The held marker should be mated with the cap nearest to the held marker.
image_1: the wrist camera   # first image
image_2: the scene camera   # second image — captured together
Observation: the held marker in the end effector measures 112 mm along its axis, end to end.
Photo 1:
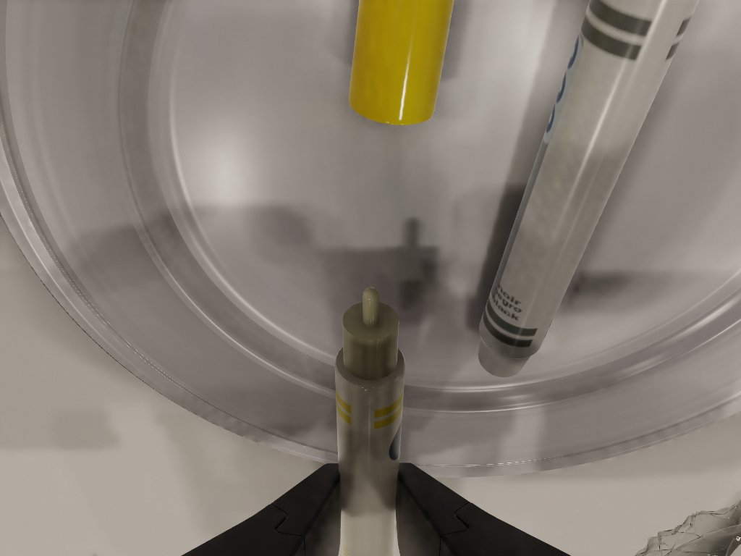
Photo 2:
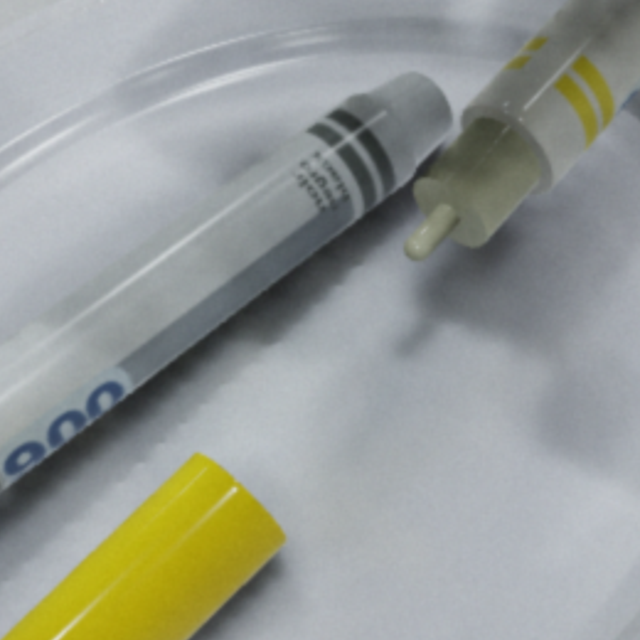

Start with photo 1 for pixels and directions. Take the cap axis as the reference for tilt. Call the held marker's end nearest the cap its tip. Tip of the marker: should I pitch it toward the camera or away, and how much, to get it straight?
Away, 2°

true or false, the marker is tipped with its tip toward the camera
true

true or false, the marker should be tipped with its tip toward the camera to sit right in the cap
false

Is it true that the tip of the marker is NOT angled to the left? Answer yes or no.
no

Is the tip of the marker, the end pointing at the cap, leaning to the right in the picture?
No

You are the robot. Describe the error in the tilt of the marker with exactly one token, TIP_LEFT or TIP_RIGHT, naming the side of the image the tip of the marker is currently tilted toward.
TIP_LEFT

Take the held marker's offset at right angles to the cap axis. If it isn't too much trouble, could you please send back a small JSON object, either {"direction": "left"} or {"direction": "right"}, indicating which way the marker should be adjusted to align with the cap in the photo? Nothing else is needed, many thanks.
{"direction": "left"}

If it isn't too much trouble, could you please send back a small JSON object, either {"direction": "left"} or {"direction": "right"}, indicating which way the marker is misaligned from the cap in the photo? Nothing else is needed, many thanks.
{"direction": "right"}

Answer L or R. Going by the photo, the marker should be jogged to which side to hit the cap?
L

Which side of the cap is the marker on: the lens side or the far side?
the lens side

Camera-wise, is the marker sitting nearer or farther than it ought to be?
nearer

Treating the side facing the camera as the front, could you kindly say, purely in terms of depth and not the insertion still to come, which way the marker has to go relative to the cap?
Toward the back
